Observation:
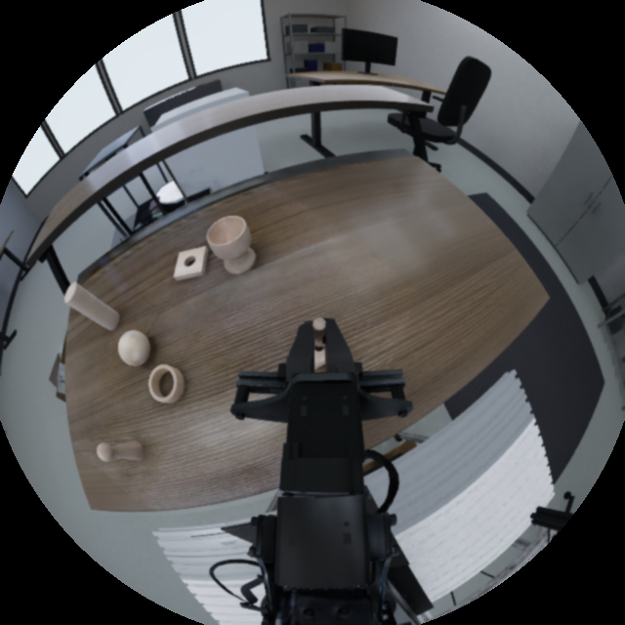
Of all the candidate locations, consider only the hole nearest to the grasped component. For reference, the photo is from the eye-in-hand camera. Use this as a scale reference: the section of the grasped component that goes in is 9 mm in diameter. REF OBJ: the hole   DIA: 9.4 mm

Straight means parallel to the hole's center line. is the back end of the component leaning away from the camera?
no
